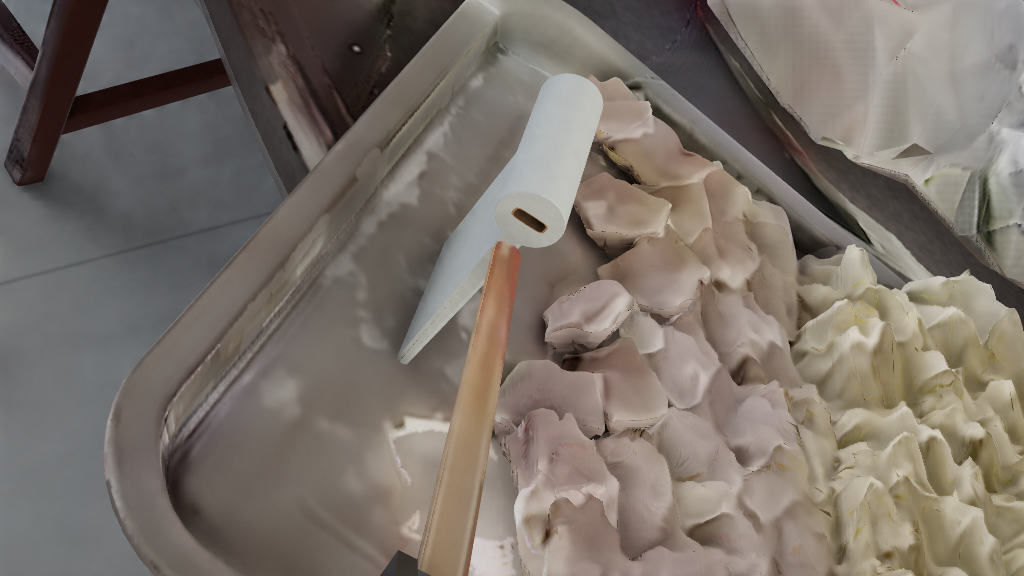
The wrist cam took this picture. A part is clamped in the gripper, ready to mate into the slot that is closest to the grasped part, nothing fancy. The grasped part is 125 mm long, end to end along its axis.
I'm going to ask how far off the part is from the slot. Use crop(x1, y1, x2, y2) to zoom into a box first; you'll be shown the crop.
crop(420, 160, 600, 340)
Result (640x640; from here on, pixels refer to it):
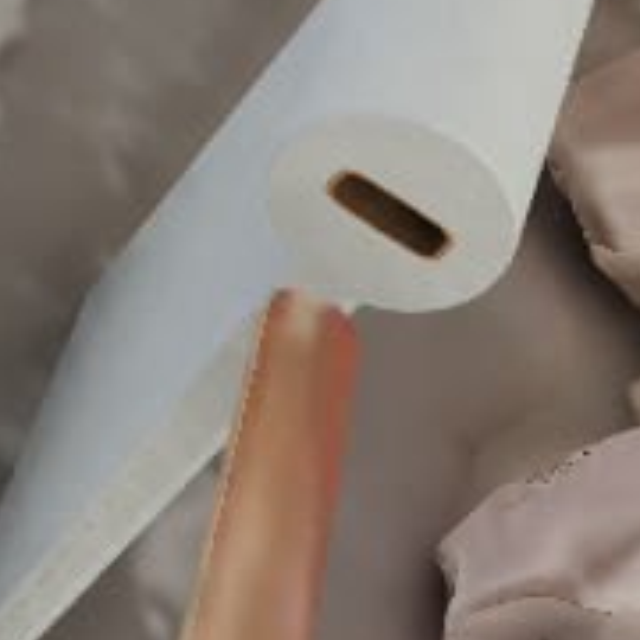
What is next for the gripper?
Swing the part's tail end 5° left and 8° to the far side, pivoting on its leading end. Shift the part 2.5 mm right and 2.9 mm to the near side. Then push it straight in.
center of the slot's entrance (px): [389, 215]
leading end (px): [314, 309]
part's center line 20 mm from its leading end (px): [274, 505]
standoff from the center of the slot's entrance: 7.4 mm
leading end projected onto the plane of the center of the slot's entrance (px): [341, 233]
